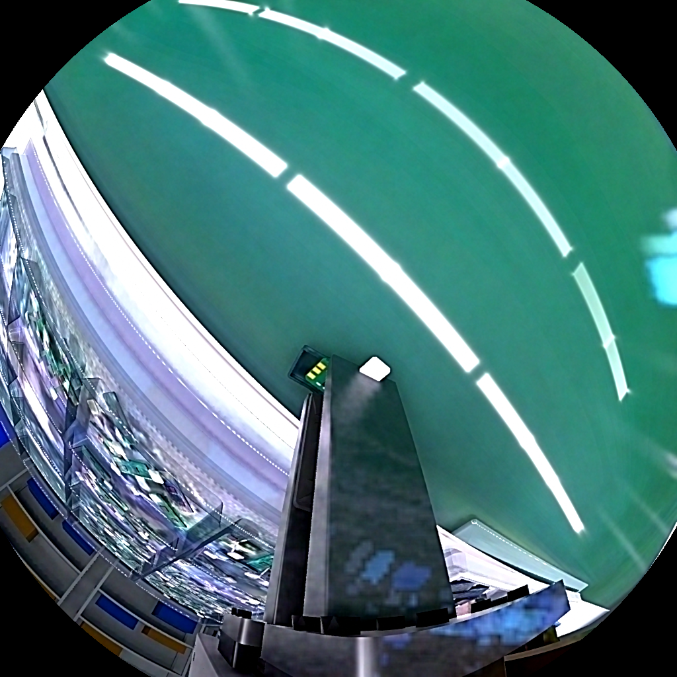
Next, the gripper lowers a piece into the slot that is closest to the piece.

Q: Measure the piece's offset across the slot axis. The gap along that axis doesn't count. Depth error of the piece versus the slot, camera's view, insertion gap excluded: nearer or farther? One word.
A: nearer

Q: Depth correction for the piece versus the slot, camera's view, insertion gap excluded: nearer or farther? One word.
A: farther

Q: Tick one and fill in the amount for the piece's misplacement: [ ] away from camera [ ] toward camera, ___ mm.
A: Toward camera, 3.5 mm

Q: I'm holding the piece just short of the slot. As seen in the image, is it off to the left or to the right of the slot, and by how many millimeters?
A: To the right, 6.6 mm

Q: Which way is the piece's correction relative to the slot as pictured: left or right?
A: Left

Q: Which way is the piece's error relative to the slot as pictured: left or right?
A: Right

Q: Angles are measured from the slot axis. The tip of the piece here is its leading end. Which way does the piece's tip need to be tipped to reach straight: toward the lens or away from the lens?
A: Away from the lens, by 14°.
